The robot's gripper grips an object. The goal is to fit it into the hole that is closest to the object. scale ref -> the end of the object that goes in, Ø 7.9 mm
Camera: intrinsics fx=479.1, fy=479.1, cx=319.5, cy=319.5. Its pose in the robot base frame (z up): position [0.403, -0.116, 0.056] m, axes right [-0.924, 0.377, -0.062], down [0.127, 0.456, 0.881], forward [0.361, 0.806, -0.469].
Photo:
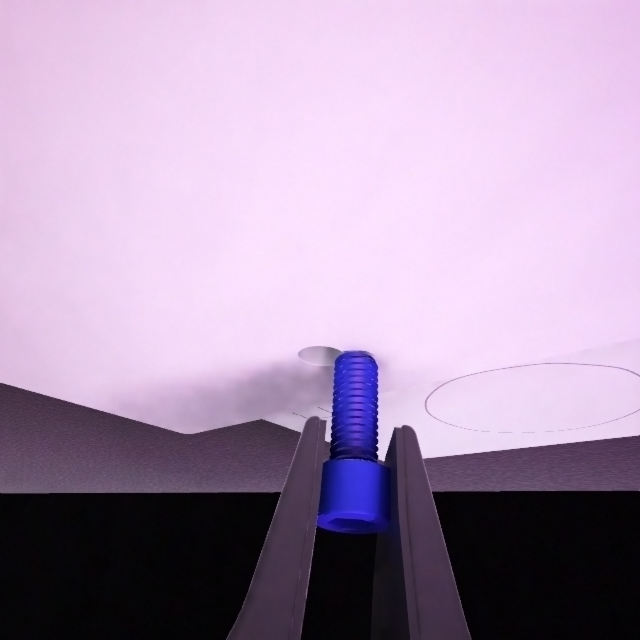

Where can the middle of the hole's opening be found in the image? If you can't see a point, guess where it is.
(321, 356)
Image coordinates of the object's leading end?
(356, 363)
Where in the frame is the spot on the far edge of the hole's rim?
(322, 366)
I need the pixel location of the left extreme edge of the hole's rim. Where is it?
(298, 355)
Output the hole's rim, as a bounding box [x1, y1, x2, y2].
[298, 346, 345, 366]
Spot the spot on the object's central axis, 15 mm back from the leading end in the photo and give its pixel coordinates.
(354, 442)
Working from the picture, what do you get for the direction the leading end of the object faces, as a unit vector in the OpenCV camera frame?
[0.07, -0.81, 0.59]
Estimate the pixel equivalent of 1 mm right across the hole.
5.4
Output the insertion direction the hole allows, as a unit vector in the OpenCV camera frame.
[0.06, -0.88, 0.47]
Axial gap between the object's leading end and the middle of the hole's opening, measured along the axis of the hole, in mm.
1.3 mm
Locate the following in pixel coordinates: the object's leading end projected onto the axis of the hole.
(321, 363)
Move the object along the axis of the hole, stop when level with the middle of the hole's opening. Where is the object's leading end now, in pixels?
(356, 357)
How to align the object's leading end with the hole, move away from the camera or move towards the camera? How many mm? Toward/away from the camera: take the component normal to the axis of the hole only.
0.7 mm away
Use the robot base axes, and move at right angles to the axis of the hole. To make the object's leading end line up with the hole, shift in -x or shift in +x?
+x
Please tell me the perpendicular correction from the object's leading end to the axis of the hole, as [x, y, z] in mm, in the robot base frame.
[6.2, -1.7, 0.0]
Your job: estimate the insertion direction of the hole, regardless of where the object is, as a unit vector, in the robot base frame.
[0.00, 0.00, -1.00]
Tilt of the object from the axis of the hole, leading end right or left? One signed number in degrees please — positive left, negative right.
0
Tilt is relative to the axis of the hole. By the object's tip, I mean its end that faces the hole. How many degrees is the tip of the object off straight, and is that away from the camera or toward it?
8°, away from the camera
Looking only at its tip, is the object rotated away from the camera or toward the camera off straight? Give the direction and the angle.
Away from the camera, 8°
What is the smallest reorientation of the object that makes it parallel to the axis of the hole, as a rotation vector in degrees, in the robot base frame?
[-7, 3, 0]
